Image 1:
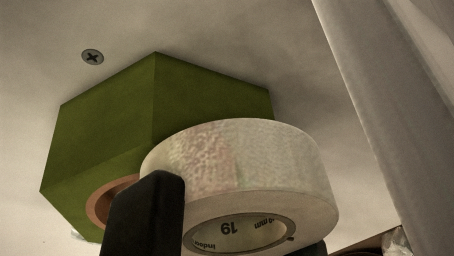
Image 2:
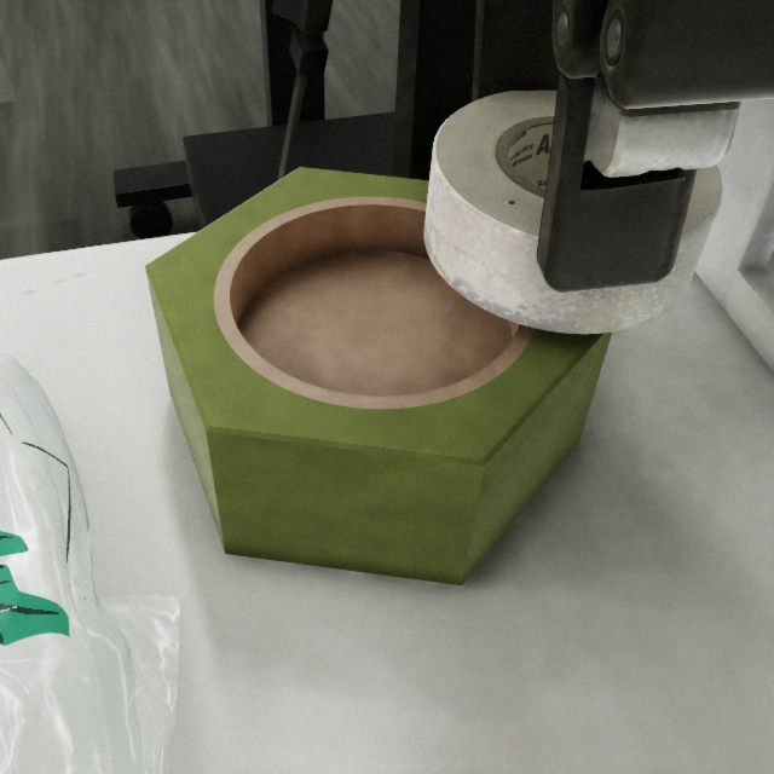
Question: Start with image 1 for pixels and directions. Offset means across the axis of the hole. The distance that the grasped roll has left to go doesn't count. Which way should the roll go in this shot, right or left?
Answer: It should go left.
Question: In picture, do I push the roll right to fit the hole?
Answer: No
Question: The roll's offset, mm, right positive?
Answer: 20 mm
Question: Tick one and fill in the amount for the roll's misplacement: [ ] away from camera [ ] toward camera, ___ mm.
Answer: Toward camera, 33 mm
